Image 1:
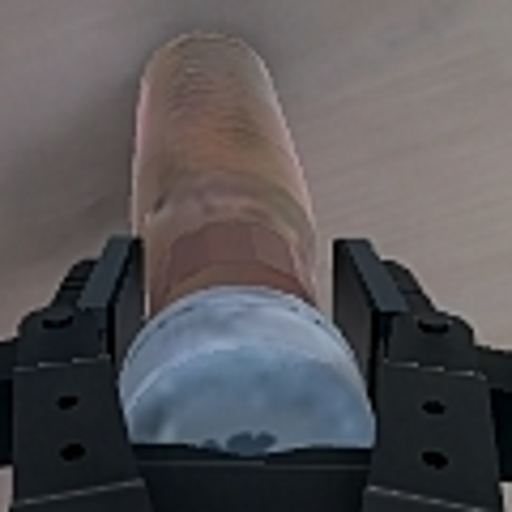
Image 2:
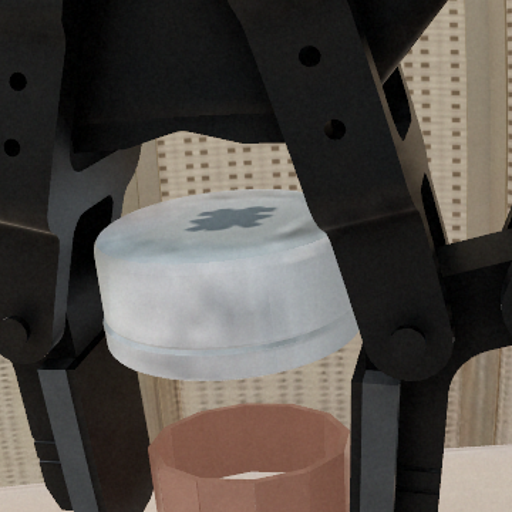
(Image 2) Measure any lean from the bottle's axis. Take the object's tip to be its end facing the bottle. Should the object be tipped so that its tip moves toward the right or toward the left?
Its tip should move toward the left.
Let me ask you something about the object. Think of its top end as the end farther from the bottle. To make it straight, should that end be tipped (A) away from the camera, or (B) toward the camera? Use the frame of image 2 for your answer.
A
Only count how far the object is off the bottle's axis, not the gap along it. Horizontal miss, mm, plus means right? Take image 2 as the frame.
-1.0 mm
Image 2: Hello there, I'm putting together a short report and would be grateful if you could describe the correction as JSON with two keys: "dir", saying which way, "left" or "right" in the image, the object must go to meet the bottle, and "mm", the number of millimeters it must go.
{"dir": "right", "mm": 1.0}
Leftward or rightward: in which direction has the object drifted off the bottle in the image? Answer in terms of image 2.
Leftward
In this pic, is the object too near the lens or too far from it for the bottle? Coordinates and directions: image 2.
Too near
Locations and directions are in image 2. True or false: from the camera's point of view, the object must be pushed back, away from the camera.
True
